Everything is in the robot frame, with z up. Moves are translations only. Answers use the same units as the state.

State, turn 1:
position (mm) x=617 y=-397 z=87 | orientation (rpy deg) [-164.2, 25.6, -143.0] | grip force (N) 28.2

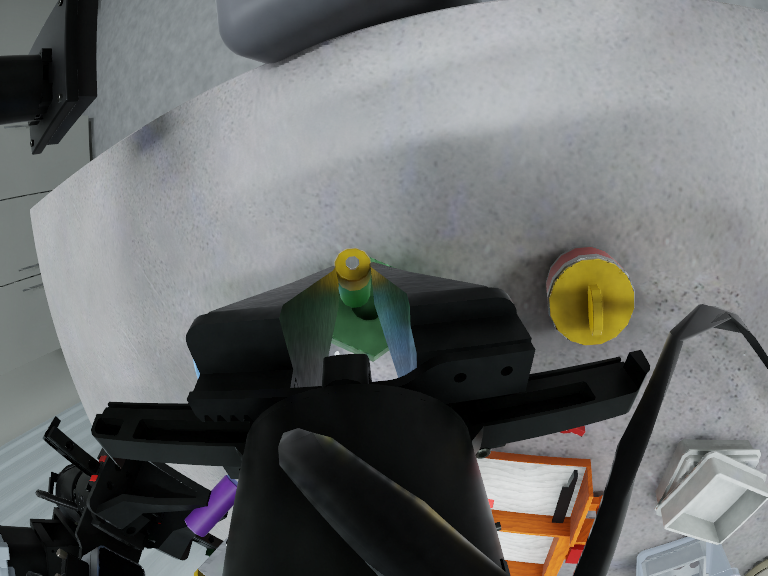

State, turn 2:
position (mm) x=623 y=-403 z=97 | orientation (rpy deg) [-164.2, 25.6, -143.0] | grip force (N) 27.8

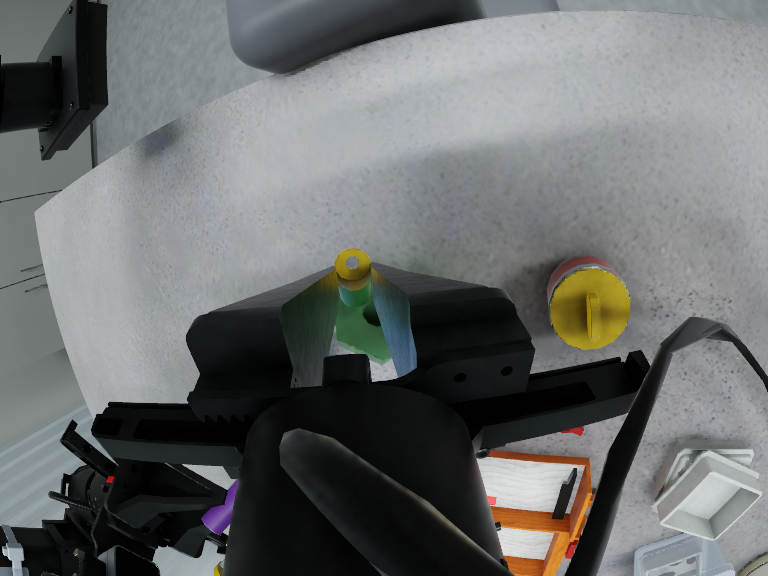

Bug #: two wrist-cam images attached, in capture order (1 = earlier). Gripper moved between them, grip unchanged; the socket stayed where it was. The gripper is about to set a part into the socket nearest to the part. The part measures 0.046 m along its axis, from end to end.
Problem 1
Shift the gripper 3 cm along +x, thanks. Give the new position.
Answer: x=653 y=-403 z=97
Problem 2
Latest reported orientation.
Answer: [-164.2, 25.6, -143.0]
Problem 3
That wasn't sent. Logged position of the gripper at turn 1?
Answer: x=617 y=-397 z=87
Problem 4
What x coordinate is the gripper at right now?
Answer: 623 mm
